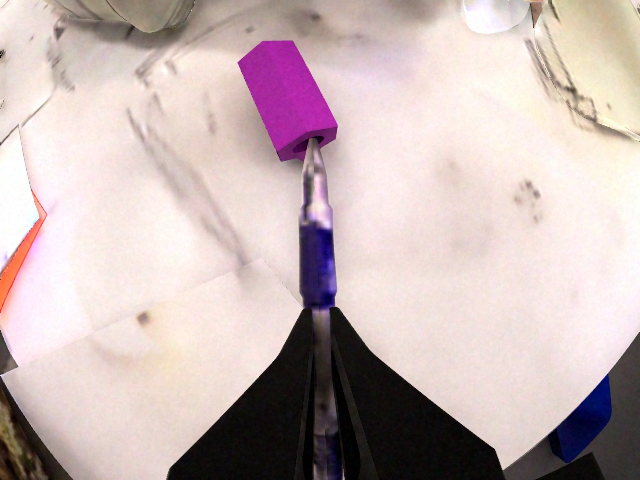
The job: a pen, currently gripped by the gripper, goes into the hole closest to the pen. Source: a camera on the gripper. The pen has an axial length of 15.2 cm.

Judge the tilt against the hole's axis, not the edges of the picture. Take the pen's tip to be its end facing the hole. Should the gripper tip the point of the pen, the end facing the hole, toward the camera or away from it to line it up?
Toward the camera
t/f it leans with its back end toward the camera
true
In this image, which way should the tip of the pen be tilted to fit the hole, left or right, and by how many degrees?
Left, 21.4 degrees
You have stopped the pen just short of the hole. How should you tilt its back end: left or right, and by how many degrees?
Right, 21.4°
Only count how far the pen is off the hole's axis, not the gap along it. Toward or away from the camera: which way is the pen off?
Toward the camera
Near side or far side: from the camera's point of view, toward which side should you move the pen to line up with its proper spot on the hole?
Far side
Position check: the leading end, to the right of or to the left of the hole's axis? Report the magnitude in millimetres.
Right, 2.5 mm
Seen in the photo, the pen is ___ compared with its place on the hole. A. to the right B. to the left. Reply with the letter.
A
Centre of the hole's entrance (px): [308, 144]
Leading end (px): [312, 139]
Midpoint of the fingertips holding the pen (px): [320, 320]
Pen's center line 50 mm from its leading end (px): [318, 278]
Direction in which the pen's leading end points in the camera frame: [-0.04, -1.00, 0.03]
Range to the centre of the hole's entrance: 12.2 cm
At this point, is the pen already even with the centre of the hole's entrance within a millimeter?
Yes
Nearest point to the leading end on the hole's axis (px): [309, 146]
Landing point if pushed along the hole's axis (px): [312, 137]
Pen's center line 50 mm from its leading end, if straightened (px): [370, 265]
